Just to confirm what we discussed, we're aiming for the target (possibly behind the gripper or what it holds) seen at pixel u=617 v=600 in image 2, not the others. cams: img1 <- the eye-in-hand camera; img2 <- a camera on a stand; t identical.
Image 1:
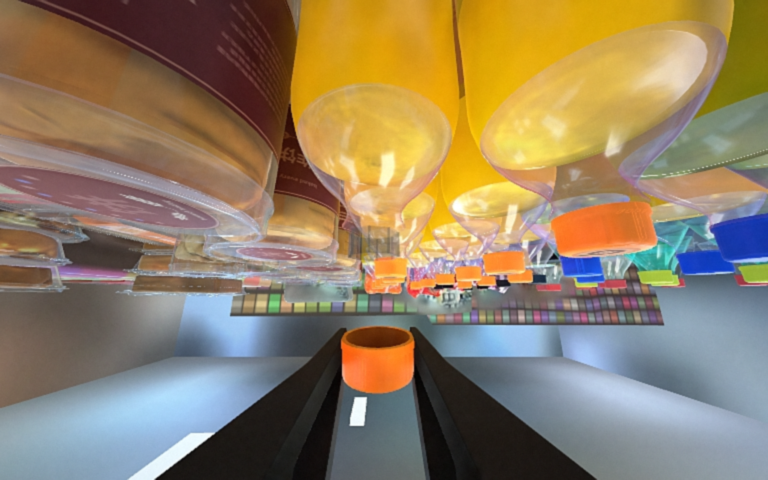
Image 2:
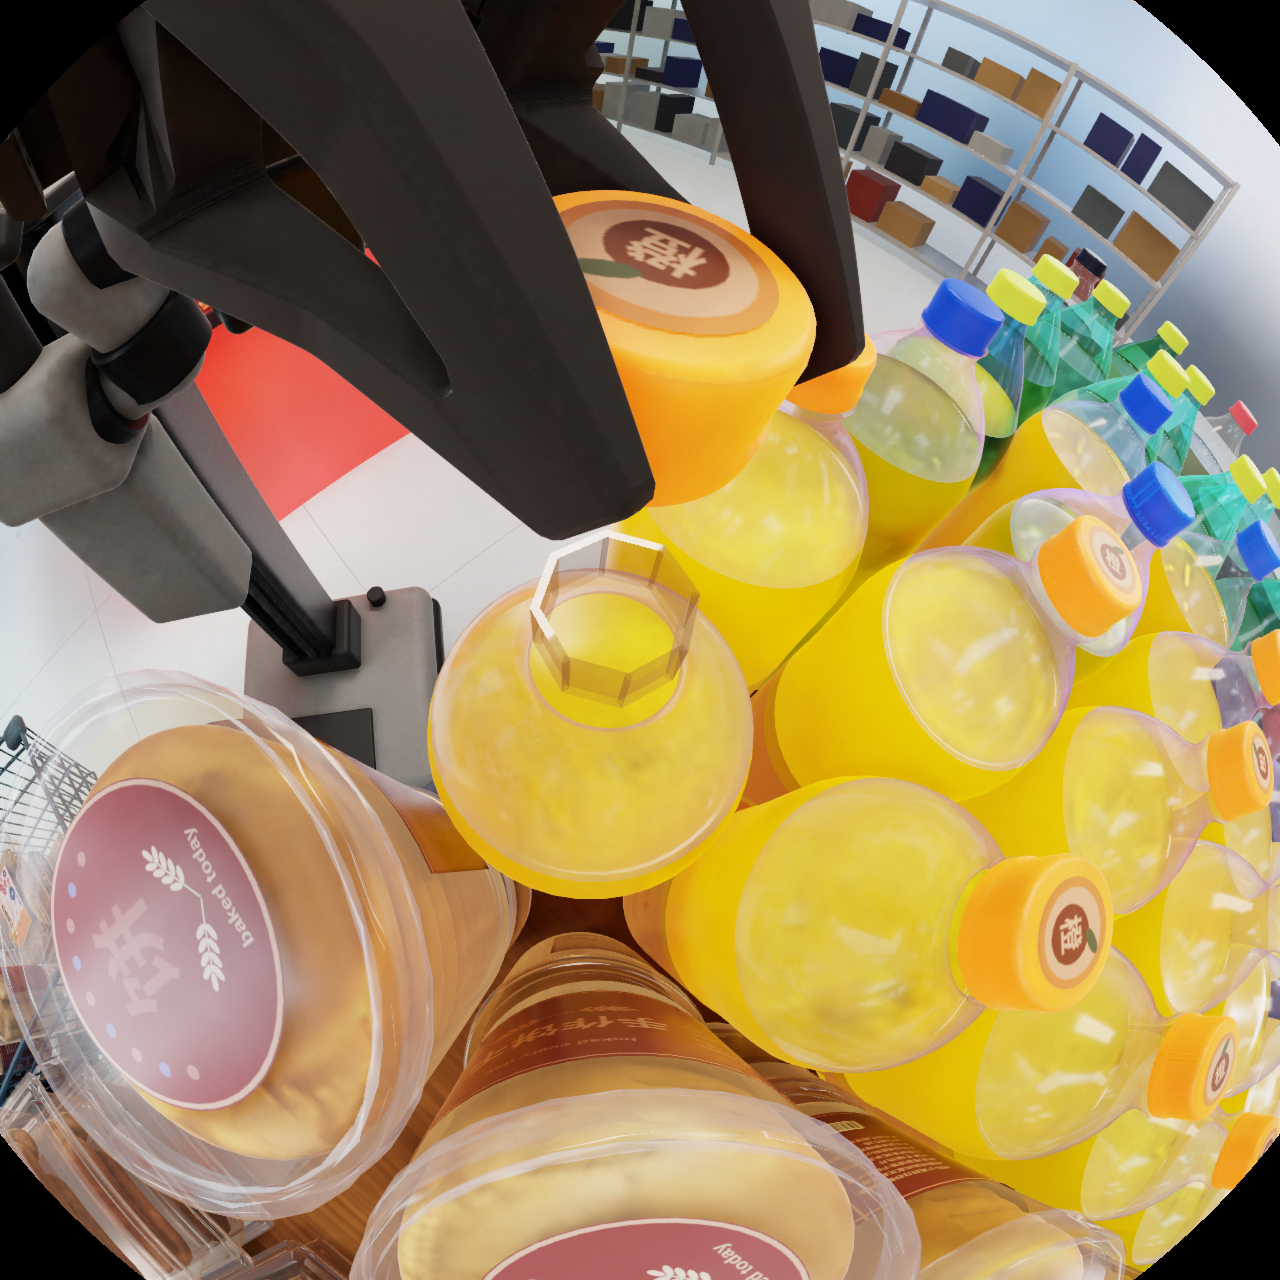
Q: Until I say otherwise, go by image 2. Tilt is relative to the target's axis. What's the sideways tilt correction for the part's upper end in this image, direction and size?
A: Left, 6.7°
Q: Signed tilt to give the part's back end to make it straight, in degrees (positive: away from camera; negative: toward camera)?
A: +4.3°
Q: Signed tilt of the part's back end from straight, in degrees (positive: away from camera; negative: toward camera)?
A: -4.3°
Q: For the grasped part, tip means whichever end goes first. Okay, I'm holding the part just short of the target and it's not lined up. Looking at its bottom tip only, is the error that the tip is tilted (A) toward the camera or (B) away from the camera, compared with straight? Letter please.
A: B
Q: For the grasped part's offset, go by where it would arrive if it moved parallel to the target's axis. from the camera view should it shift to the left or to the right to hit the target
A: to the right
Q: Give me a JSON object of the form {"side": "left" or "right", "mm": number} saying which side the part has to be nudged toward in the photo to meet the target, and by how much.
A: {"side": "right", "mm": 4}
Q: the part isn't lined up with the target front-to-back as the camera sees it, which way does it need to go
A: forward, toward the camera
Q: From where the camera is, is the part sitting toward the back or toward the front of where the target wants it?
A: back
